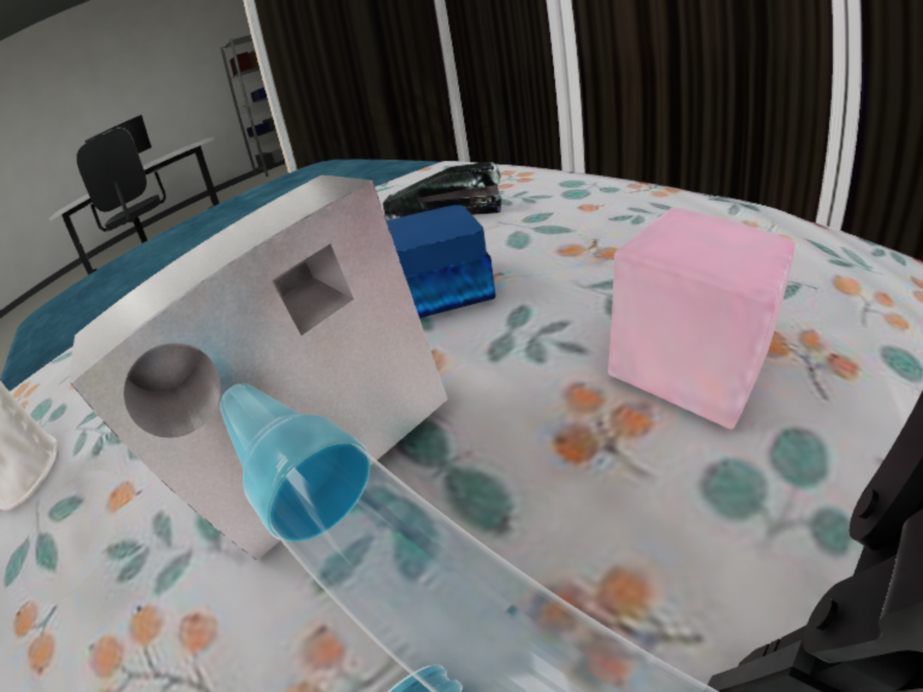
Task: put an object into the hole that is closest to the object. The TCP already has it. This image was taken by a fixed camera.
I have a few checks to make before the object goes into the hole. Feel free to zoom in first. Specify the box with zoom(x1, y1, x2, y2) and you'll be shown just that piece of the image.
zoom(60, 210, 530, 680)
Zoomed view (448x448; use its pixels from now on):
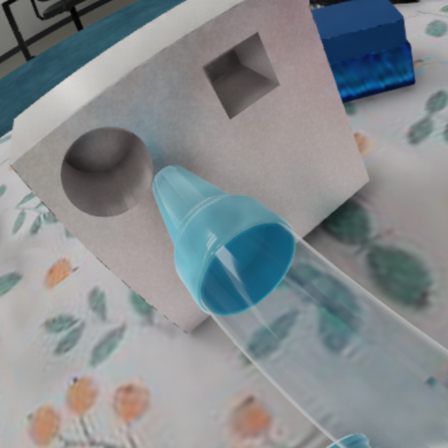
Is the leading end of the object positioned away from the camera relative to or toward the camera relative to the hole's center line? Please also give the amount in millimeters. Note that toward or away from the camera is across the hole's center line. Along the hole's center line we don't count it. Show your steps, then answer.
Leading end at [168, 181], hole at [107, 173]
Gap along the axis ≈ 8.3 mm
Pushed straight in, it lands at [161, 169]
Its miss has a component of 22.3 px away from the camera
Scale that way ≈ 2.72 px/mm
Offset = 22.3 / 2.72 = 8.2 mm
So: Away, 8.2 mm
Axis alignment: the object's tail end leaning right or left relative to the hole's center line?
Right
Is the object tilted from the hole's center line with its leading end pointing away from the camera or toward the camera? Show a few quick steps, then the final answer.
Leading end at [168, 181]
50 mm back along its center line: [260, 282]
If it were straight, that would be at [237, 277]
The difference has a component of 18.2 px away from the camera
At about 2.81 px/mm, that's 18.2 / 2.81 = 6.5 mm
Its tail end leans asin(6.5 / 50) = 7° that way, so its leading end points toward the camera
So: Toward
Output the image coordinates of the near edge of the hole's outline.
[86, 132]
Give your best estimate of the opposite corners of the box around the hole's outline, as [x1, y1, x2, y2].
[61, 126, 153, 216]
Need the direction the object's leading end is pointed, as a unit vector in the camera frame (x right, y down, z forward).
[-0.75, -0.41, 0.51]
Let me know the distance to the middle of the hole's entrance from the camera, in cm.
14.2 cm
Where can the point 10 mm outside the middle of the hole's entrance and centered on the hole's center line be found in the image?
[113, 188]
